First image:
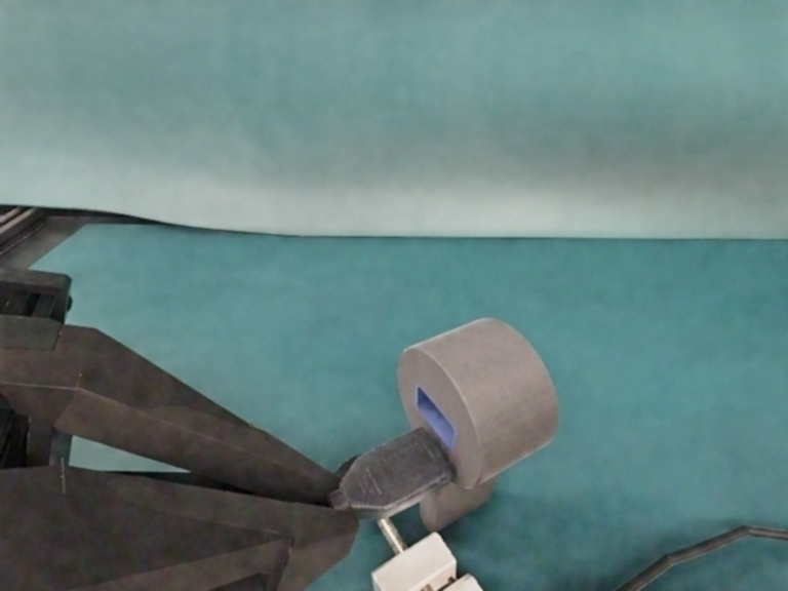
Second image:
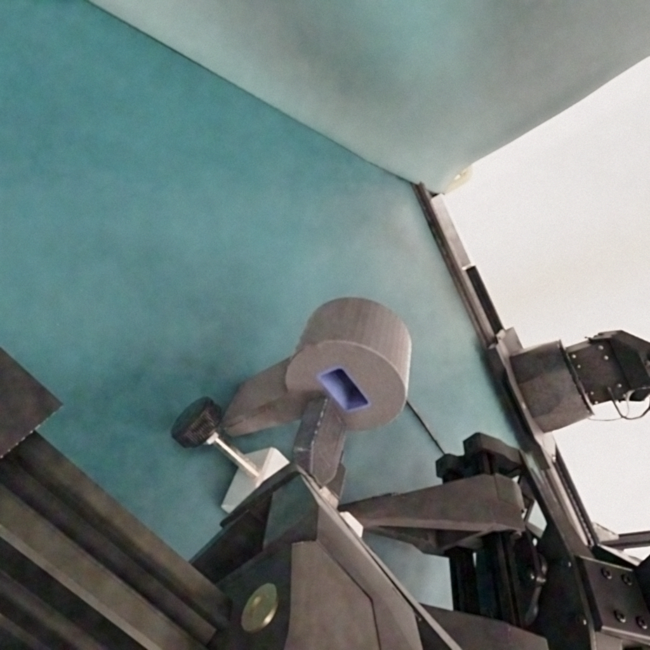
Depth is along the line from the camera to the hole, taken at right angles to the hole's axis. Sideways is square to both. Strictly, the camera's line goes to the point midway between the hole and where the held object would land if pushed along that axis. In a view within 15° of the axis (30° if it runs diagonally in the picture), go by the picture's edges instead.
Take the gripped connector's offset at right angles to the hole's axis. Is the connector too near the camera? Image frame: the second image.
No
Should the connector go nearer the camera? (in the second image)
Yes
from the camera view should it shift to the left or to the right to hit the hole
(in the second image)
to the right
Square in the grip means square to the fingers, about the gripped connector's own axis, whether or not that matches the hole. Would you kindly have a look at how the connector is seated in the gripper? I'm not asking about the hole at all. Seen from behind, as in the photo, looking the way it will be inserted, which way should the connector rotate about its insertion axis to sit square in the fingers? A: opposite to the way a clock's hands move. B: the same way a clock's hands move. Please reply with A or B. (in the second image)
A
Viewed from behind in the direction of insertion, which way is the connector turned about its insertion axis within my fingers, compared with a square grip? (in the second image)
Clockwise
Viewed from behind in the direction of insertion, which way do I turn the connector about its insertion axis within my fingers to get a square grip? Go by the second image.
Anticlockwise
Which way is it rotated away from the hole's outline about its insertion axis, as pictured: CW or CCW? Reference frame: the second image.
CW
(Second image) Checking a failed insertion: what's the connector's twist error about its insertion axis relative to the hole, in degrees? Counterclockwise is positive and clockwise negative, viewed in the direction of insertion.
-9°
